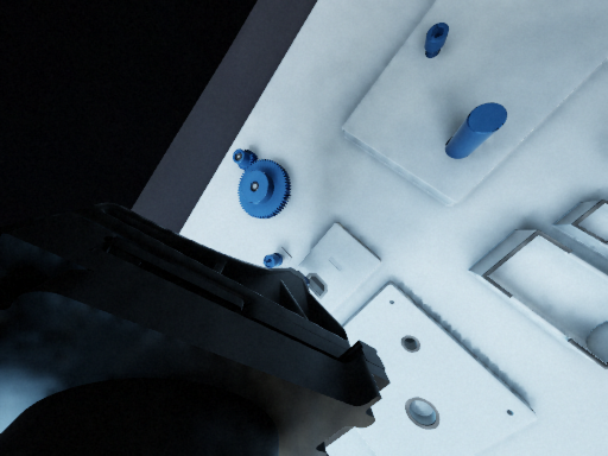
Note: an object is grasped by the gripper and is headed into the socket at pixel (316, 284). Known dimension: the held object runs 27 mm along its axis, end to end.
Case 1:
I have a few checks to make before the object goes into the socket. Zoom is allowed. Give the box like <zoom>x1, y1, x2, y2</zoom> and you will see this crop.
<zoom>250, 200, 370, 320</zoom>
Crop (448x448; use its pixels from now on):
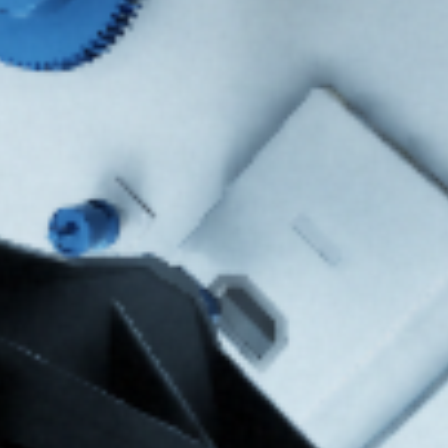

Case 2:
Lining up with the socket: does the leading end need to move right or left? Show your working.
Leading end at (190,294), socket at (245,317)
Gap along the axis ≈ 12.3 mm
Pushed straight in, it lands at (210,283)
Its miss has a component of 35.4 px left
Scale that way ≈ 3.79 px/mm
Offset = 35.4 / 3.79 = 9.3 mm
Answer: Right

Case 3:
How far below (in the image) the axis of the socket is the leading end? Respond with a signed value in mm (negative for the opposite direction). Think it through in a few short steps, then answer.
Leading end at (190,294), socket at (245,317)
Gap along the axis ≈ 12.3 mm
Pushed straight in, it lands at (210,283)
Its miss has a component of 30.4 px up in the image
Scale that way ≈ 4.05 px/mm
Offset = 30.4 / 4.05 = 7.5 mm
Answer: -7.5
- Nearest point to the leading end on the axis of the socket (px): (227,331)
